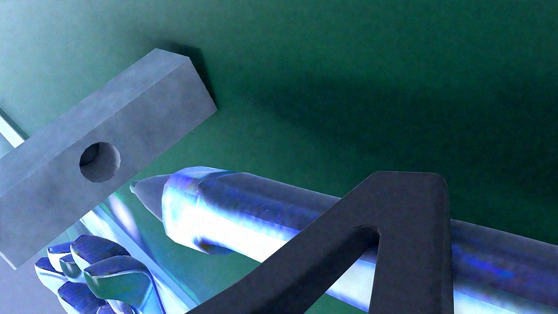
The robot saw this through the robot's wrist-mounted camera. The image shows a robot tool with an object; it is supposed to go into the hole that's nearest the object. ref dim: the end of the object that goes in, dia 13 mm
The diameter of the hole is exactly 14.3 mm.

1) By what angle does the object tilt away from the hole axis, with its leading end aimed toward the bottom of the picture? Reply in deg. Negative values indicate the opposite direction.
7

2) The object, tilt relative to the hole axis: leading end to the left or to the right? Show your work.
Leading end at [133, 185]
50 mm back along its center line: [229, 216]
If it were straight, that would be at [214, 243]
The difference has a component of 18.0 px to the right
At about 3.54 px/mm, that's 18.0 / 3.54 = 5.1 mm
Its tail end leans asin(5.1 / 50) = 6° that way, so its leading end points to the left
Answer: left

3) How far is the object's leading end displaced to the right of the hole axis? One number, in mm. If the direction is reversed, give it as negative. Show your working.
Leading end at [133, 185], hole at [100, 162]
Gap along the axis ≈ 23.7 mm
Pushed straight in, it lands at [105, 165]
Its miss has a component of 4.8 px to the right
Scale that way ≈ 2.88 px/mm
Offset = 4.8 / 2.88 = 1.7 mm
Answer: 1.7

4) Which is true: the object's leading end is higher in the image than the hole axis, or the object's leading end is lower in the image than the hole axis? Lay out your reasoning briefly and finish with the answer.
Leading end at [133, 185], hole at [100, 162]
Gap along the axis ≈ 23.7 mm
Pushed straight in, it lands at [105, 165]
Its miss has a component of 4.4 px toward the bottom of the picture
Scale that way ≈ 2.77 px/mm
Offset = 4.4 / 2.77 = 1.6 mm
Answer: lower
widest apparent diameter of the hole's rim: 43 px
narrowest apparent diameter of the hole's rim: 38 px
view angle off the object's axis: 30°
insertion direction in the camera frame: [-0.59, -0.25, 0.77]
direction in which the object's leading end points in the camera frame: [-0.66, -0.12, 0.74]
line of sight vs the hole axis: 26°
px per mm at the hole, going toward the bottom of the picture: 2.8
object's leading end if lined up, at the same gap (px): [128, 182]
